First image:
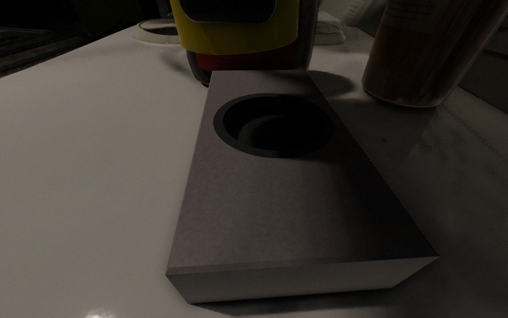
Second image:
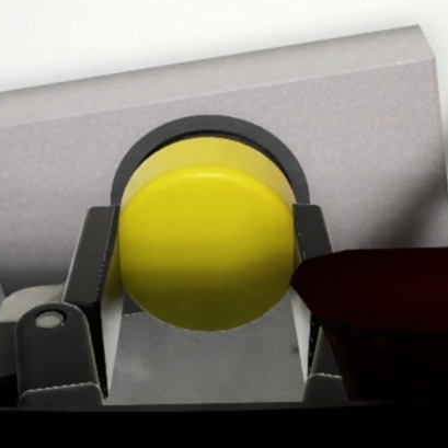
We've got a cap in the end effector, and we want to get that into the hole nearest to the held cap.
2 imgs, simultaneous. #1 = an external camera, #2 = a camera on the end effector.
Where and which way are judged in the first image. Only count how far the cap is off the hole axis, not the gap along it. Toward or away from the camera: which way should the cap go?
Toward the camera
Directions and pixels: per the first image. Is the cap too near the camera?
No
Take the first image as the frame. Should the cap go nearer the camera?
Yes
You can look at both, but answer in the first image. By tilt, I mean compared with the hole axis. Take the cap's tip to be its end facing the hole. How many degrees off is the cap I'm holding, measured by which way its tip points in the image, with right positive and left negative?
4°
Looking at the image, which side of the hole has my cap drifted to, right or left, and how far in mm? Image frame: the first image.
Left, 14 mm
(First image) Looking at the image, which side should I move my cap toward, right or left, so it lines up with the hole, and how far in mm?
Right, 14 mm
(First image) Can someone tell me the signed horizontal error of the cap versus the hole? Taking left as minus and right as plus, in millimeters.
-14 mm
